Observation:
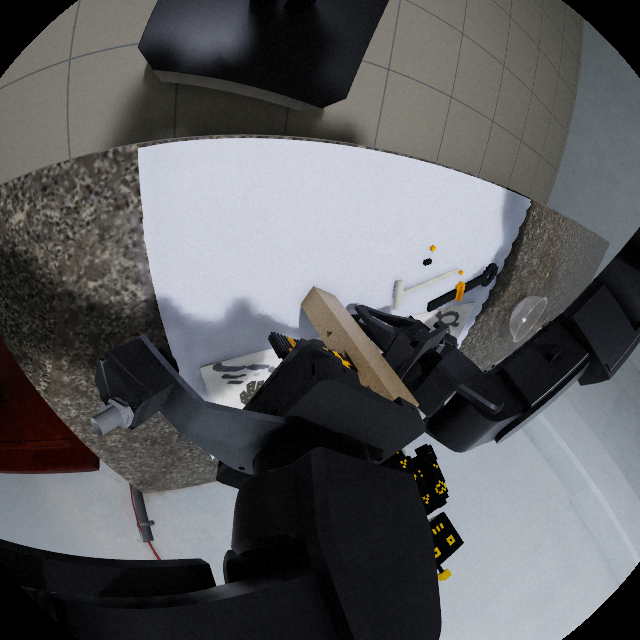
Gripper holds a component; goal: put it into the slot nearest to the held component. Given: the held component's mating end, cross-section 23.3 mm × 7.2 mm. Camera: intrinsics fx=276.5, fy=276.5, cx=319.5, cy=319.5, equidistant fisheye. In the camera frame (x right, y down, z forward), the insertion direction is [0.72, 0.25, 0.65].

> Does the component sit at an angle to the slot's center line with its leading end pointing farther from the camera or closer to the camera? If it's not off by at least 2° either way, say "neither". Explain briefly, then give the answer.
If it were straight, the component would be seen about 42° from end-on
It's seen about 41° from end-on
Its back end leans 42 - 41 = 1° closer to the camera, so its leading end points farther from the camera
So: neither
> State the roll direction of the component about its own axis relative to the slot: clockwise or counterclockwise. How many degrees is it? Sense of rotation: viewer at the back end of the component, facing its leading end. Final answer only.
7° counterclockwise
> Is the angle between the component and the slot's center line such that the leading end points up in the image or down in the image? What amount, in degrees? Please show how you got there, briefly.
Leading end at x=346, y=364
50 mm back along its center line: x=303, y=352
If it were straight, that would be at x=302, y=355
The difference has a component of 3.0 px up in the image
At about 1.33 px/mm, that's 3.0 / 1.33 = 2.3 mm
Its back end leans asin(2.3 / 50) = 3° that way, so its leading end points down in the image
So: 3° down
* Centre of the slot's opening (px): x=348, y=364
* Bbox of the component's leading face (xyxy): [337, 353, 355, 375]
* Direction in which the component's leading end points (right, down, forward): [0.70, 0.29, 0.65]
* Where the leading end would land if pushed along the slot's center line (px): x=348, y=364
